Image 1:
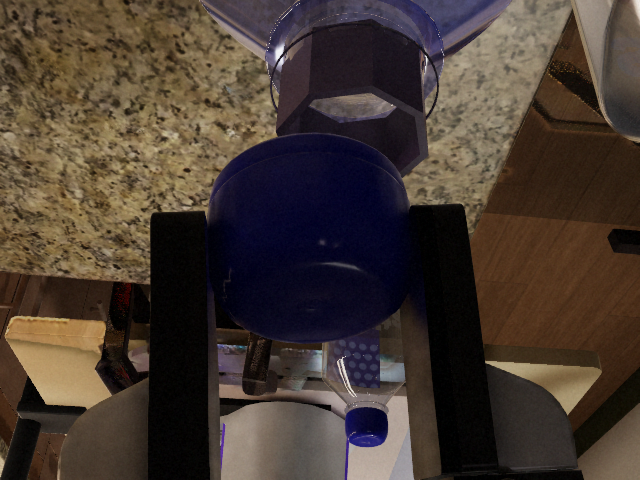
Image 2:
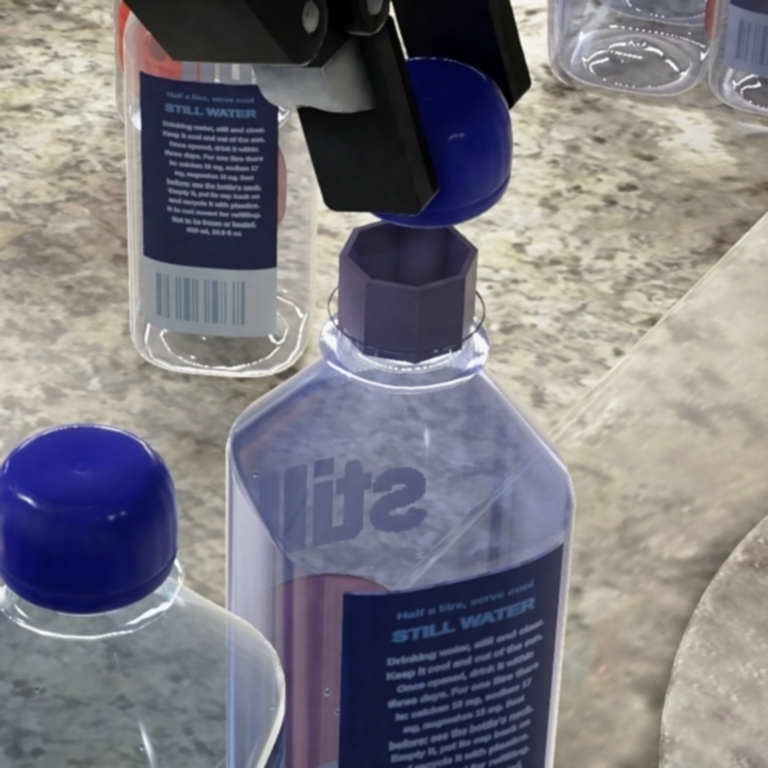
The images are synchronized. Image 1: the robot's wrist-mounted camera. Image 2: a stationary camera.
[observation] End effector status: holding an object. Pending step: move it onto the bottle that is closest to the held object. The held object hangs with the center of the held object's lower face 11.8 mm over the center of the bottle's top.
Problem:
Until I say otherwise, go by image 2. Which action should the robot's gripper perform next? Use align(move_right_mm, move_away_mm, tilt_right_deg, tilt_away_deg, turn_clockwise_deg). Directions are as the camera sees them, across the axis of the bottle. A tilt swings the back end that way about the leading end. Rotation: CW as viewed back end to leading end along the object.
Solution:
align(-3.1, -6.6, 3, 5, 0)
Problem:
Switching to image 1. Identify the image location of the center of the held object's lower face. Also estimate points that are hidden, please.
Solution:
(307, 195)
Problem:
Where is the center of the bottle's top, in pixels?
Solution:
(353, 143)
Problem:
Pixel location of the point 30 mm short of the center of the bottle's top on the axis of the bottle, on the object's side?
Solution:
(351, 292)
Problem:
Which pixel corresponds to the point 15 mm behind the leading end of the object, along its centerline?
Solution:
(312, 273)
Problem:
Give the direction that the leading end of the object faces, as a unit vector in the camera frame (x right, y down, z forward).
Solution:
[-0.06, -0.81, 0.58]
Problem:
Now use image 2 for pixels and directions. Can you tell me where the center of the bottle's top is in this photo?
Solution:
(408, 252)
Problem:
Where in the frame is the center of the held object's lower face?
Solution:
(428, 182)
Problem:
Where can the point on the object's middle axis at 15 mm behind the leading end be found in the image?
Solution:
(427, 116)
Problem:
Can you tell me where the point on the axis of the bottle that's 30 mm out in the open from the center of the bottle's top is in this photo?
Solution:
(414, 115)
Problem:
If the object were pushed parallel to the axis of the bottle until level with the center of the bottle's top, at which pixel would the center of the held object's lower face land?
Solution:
(425, 234)
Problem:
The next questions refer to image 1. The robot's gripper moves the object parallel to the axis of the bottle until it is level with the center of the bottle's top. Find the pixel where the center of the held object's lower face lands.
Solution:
(310, 142)
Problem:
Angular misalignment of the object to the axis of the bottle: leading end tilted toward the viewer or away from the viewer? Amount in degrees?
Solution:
toward, 0.6°
